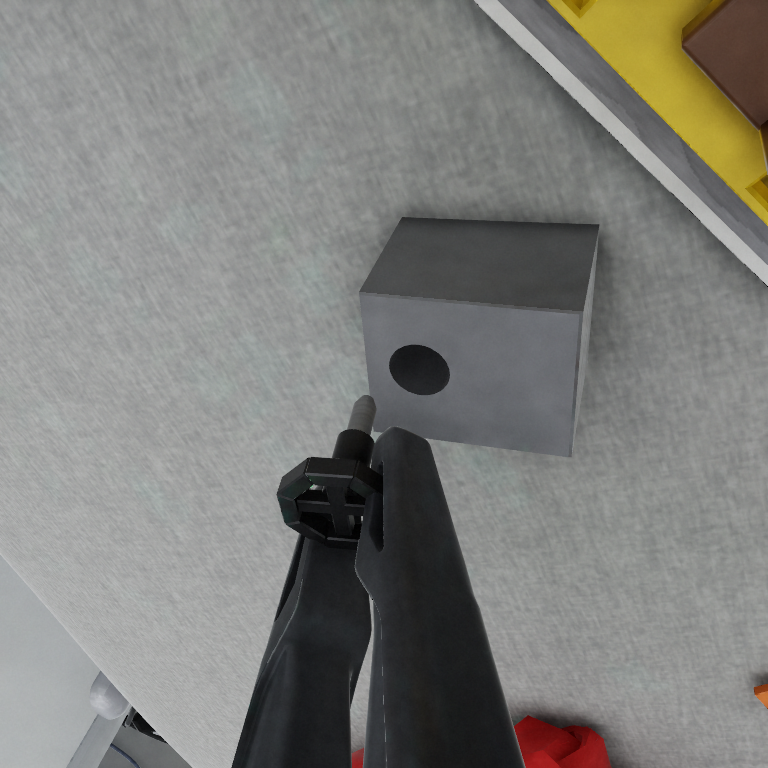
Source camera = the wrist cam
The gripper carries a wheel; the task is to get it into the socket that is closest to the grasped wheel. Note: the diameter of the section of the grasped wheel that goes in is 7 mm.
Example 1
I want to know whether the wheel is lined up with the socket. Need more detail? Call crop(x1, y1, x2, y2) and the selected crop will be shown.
crop(220, 250, 530, 560)
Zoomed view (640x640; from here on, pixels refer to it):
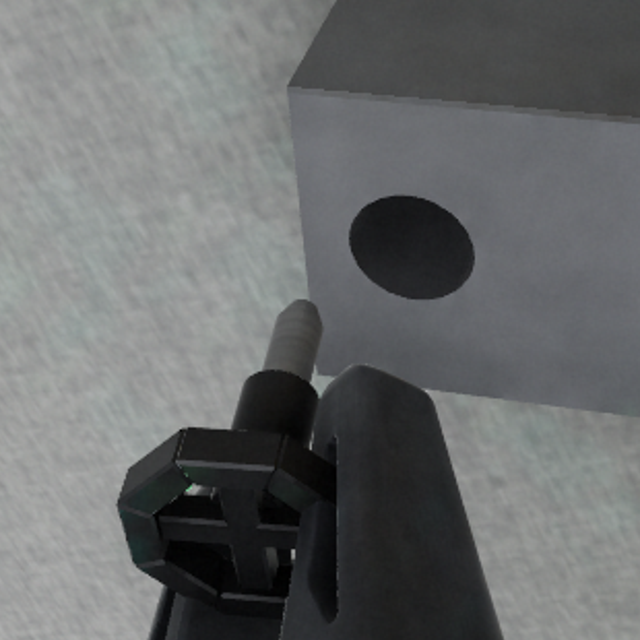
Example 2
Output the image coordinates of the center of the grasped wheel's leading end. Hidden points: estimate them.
(304, 307)
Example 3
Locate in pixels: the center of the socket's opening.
(411, 248)
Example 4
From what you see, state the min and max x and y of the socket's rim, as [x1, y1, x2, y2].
[349, 195, 474, 299]
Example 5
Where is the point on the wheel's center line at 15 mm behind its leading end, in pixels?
(272, 428)
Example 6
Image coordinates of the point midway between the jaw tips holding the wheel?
(268, 445)
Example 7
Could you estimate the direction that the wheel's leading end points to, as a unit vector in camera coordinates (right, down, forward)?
[0.17, -0.68, 0.71]
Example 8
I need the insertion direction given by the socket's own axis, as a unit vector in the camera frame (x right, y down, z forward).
[0.28, -0.60, 0.75]
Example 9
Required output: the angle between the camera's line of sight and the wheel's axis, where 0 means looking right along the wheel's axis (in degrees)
46
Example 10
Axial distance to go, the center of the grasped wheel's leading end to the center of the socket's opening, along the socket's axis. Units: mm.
15.3 mm
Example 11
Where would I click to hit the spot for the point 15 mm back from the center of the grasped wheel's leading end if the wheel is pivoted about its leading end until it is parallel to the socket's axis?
(253, 414)
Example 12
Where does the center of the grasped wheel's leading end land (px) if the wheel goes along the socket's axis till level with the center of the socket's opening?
(349, 213)
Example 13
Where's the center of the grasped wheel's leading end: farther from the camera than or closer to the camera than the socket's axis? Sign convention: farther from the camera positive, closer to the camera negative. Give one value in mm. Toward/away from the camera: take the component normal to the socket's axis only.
-0.9
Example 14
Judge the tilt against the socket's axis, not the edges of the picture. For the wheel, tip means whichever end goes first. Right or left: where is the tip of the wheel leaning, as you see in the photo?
left
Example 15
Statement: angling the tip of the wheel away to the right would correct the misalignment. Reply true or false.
true
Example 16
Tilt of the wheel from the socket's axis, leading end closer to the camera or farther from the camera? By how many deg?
3 degrees closer
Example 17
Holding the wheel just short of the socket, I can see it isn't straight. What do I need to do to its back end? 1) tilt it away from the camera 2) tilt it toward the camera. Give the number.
2
